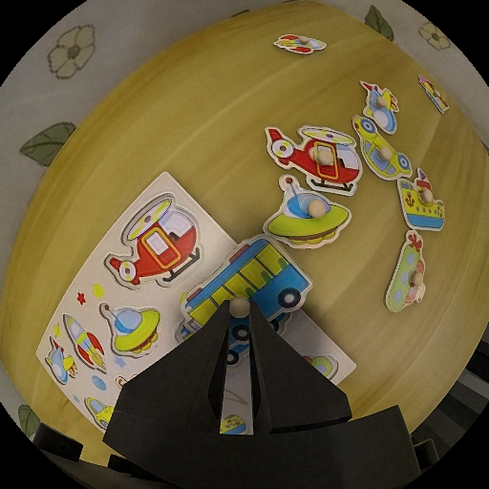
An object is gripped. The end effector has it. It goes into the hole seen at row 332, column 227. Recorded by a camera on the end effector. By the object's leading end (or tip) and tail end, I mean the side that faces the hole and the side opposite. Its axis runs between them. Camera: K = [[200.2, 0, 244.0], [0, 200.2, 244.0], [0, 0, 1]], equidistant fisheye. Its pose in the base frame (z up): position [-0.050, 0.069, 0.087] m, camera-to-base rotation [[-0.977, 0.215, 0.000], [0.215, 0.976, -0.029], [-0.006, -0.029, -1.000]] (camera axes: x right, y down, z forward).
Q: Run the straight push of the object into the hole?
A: Not yet. Tilt the object's tail end 15° toward the viewer, pivoting on its leading end. Move the object 4.9 mm to the left and 26.2 mm away from the viewer. Then slide it straight in.
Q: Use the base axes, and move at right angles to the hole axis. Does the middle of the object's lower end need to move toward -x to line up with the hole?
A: No
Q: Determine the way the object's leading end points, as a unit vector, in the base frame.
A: [-0.07, -0.25, -0.97]
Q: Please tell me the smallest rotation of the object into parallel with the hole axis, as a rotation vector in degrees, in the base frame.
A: [15, -4, 0]
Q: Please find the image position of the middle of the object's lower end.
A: [241, 301]
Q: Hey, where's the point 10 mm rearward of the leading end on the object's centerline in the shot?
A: [240, 310]
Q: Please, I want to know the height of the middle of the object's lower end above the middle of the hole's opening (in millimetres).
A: 10.2 mm
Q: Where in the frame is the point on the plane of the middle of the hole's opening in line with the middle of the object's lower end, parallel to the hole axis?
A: [241, 297]
